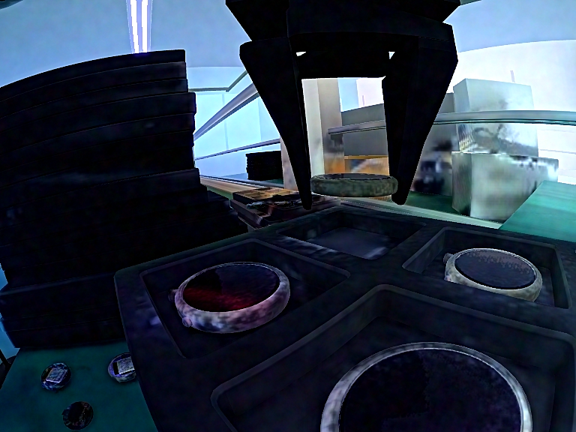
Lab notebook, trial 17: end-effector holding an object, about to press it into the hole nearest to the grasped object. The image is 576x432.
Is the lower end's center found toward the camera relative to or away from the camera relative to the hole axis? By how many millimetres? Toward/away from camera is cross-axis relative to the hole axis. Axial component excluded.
5.3 mm toward
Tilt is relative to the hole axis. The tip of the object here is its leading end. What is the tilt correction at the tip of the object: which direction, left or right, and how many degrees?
Right, 2.4°
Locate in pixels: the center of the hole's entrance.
(352, 227)
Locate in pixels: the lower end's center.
(353, 192)
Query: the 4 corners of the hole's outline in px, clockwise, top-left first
(272, 231), (341, 209), (427, 223), (373, 260)
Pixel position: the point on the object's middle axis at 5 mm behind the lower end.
(353, 182)
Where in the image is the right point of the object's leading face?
(396, 193)
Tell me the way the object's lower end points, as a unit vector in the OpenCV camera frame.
[0.04, 0.97, 0.24]
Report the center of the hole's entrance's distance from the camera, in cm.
14.3 cm
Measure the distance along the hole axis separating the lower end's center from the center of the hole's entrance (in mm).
20.6
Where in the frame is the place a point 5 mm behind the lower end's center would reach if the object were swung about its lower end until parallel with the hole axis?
(353, 182)
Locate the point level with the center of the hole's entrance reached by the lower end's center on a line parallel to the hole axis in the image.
(354, 230)
